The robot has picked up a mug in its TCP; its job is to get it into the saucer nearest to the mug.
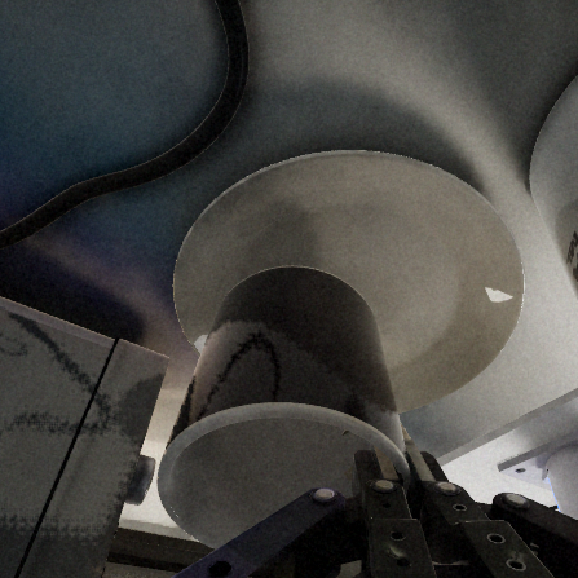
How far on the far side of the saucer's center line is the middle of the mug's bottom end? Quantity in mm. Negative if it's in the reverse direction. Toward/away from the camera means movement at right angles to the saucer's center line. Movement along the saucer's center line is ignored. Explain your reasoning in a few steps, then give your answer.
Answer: Leading end at (297, 343), saucer at (344, 330)
Gap along the axis ≈ 19.0 mm
Pushed straight in, it lands at (299, 317)
Its miss has a component of 9.9 px toward the camera
Scale that way ≈ 1.3 px/mm
Offset = 9.9 / 1.3 = 7.6 mm
Answer: -7.6

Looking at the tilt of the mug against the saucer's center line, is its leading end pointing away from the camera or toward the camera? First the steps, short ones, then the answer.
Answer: Leading end at (297, 343)
50 mm back along its center line: (293, 405)
If it were straight, that would be at (289, 423)
The difference has a component of 15.2 px toward the camera
At about 1.22 px/mm, that's 15.2 / 1.22 = 12.5 mm
Its rear end leans asin(12.5 / 50) = 14° that way, so its leading end points away from the camera
Answer: away

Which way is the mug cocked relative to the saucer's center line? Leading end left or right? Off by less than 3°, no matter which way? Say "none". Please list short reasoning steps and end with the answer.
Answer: Leading end at (297, 343)
50 mm back along its center line: (293, 405)
If it were straight, that would be at (289, 423)
The difference has a component of 4.1 px right
At about 2.22 px/mm, that's 4.1 / 2.22 = 1.8 mm
Its rear end leans asin(1.8 / 50) = 2° that way, so its leading end points left
Answer: none
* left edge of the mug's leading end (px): (214, 340)
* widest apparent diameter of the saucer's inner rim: 342 px
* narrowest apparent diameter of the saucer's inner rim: 256 px
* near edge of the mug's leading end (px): (296, 263)
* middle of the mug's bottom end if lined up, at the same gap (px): (344, 355)
